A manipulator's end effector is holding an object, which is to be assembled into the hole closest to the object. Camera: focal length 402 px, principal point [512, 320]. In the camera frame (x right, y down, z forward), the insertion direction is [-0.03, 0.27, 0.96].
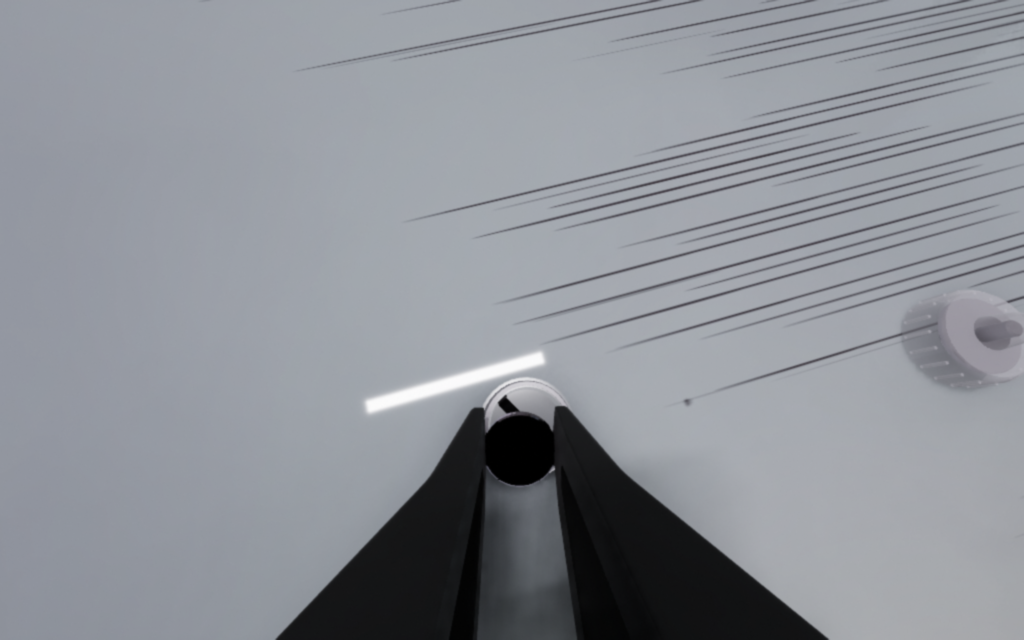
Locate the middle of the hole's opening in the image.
[528, 425]
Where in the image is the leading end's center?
[519, 446]
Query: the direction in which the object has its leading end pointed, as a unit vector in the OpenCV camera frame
[-0.02, -0.05, 1.00]
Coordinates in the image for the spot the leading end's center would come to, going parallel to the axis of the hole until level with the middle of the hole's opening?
[518, 445]
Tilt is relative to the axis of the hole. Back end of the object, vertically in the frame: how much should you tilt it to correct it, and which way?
19.0°, up
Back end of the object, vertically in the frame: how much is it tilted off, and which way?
19.0°, down
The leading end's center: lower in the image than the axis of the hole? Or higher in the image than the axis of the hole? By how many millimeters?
lower, 5.5 mm
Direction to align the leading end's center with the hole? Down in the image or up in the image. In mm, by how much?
up, 5.5 mm
